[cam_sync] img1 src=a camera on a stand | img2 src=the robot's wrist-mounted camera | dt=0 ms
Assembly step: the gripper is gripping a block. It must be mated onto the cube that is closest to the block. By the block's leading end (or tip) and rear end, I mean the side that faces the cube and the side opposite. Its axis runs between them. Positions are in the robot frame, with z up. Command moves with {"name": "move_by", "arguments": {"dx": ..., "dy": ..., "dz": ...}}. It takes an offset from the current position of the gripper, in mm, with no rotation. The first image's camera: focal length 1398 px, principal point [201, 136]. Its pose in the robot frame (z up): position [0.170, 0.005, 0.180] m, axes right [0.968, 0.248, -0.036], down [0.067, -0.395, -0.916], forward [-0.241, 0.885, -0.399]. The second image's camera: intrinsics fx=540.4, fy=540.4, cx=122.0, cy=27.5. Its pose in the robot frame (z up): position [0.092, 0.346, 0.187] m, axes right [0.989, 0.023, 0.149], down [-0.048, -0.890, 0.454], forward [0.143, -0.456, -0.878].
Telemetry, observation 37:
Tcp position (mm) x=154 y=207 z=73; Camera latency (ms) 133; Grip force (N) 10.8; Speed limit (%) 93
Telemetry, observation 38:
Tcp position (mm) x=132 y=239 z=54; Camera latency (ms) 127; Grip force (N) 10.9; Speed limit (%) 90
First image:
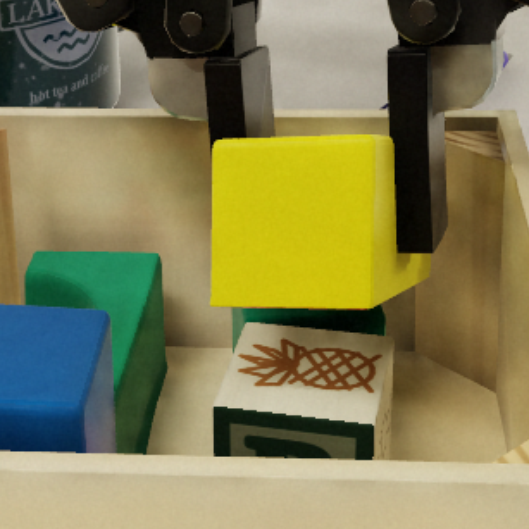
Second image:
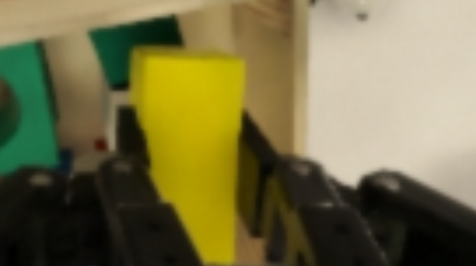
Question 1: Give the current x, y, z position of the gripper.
x=132 y=239 z=54
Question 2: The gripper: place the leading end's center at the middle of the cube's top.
{"name": "move_by", "arguments": {"dx": -4, "dy": -5, "dz": -14}}
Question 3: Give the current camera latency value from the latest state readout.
127 ms
